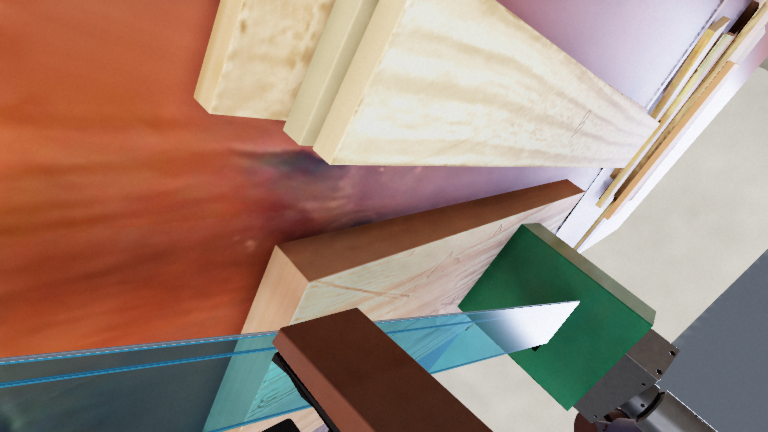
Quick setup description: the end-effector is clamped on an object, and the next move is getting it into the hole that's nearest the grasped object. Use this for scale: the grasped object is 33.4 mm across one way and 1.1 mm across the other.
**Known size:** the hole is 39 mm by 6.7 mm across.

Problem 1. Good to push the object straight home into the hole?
No. Tilt the object's tail end 8° right and 6° down in the image, pivoting on its leading end. Roll it 3° clockwise, as seen from its tail end. Move the object 7.9 mm left and 4.0 mm down in the image. Then guide it straight in.
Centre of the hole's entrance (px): (550, 326)
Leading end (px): (562, 322)
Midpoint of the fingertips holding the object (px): (281, 390)
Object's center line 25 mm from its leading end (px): (547, 325)
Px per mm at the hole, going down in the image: 1.6
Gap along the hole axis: 2.5 mm
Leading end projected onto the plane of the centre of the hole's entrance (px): (563, 321)
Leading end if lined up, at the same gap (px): (549, 326)
